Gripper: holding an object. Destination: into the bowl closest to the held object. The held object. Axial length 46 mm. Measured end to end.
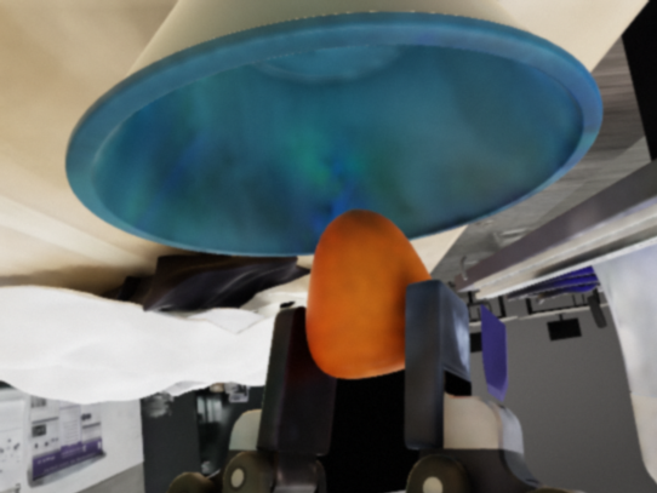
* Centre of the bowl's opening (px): [350, 196]
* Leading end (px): [354, 208]
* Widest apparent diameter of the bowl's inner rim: 488 px
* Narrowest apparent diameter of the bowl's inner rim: 198 px

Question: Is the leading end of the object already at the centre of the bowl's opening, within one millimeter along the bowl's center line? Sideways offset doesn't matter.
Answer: Yes
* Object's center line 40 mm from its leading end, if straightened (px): [375, 352]
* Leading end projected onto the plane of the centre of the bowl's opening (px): [353, 206]

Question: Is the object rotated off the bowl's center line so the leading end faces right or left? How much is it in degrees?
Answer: Left, 1.4°

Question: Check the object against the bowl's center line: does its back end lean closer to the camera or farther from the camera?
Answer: Farther

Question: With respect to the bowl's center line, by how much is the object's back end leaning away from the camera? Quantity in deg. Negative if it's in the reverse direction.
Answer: 4.0

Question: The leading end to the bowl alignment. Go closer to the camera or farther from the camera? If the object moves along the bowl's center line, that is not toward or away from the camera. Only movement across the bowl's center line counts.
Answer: Closer

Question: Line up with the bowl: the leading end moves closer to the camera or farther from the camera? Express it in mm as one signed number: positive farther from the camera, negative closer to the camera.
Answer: -8.2
